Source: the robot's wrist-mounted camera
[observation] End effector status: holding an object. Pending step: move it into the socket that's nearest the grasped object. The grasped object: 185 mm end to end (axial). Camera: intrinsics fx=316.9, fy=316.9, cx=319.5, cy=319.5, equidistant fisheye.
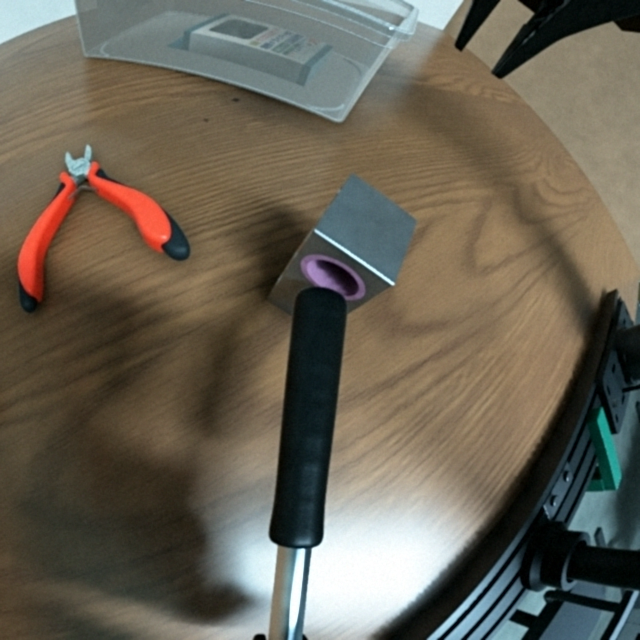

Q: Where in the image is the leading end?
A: [322, 294]
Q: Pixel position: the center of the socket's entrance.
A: [332, 278]
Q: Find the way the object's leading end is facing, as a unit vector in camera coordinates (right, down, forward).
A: [0.10, -0.89, 0.44]
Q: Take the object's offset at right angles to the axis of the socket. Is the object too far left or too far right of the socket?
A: left
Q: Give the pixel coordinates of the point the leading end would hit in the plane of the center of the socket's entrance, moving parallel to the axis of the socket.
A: [330, 278]
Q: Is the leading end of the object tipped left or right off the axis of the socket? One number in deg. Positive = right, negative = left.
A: -18
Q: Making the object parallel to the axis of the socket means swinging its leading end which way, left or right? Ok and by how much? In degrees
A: Right, 18 degrees
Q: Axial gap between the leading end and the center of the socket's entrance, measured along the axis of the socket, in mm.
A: 8 mm
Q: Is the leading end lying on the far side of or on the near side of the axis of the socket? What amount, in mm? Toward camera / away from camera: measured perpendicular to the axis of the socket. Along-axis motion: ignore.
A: 0 mm
